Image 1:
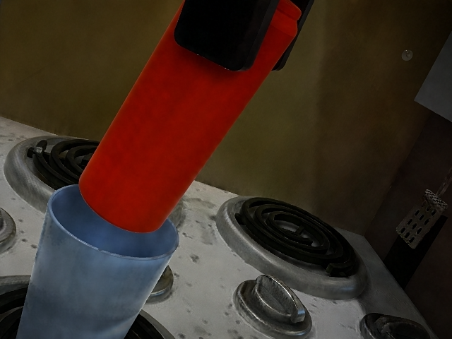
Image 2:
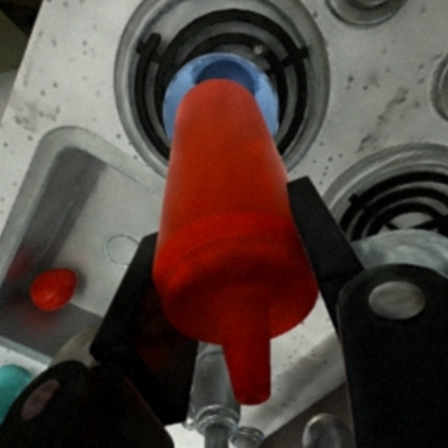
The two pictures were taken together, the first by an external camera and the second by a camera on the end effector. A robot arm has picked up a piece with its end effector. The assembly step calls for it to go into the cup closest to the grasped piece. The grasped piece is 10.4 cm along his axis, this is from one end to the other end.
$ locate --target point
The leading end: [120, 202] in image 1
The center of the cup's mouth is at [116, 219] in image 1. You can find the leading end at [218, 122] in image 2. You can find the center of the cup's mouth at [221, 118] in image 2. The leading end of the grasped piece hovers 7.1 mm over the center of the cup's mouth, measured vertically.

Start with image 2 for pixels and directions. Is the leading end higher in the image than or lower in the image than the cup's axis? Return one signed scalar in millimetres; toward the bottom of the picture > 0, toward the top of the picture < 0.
0
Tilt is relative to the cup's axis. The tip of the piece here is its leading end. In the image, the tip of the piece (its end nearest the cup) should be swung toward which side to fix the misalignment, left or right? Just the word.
right
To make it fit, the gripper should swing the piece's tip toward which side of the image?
Right
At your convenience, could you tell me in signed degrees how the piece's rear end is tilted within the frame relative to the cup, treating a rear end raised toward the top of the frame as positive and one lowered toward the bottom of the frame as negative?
-11°
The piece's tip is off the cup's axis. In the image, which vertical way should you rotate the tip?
Down
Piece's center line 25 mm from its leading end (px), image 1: [156, 147]
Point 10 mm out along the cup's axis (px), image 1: [125, 195]
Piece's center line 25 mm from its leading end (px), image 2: [222, 151]
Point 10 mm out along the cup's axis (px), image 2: [220, 123]
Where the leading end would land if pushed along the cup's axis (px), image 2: [219, 118]
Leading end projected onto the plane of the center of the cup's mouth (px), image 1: [114, 219]
